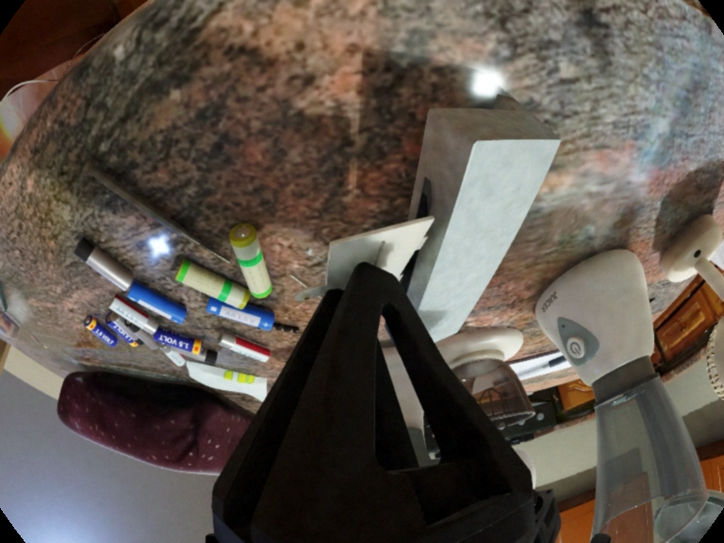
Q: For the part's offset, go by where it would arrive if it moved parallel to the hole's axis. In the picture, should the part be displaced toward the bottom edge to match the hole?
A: No

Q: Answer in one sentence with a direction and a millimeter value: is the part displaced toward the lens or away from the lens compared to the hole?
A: It is displaced 2.6 mm toward the lens.

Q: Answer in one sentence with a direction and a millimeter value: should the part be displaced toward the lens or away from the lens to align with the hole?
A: It should be displaced 2.6 mm away from the lens.

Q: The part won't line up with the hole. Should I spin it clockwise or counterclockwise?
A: Spin it 14° counterclockwise.

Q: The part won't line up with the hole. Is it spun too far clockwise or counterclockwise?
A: It's spun 14° too far clockwise.

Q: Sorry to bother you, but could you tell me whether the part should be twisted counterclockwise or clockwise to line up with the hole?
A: Counterclockwise
